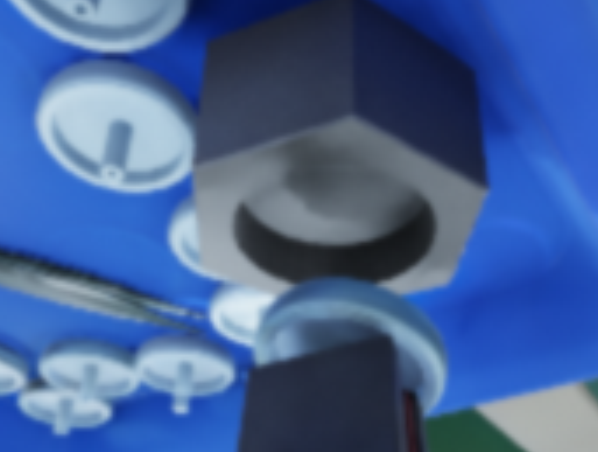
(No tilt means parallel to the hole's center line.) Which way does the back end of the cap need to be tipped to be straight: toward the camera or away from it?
The back end needs to be tipped away from the camera.

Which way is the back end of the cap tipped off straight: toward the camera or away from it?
The back end is tipped toward the camera.

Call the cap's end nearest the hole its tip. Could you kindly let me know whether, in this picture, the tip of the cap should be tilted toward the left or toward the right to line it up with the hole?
The tip should be tilted toward the left.

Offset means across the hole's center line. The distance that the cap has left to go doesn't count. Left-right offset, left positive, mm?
-3.4 mm
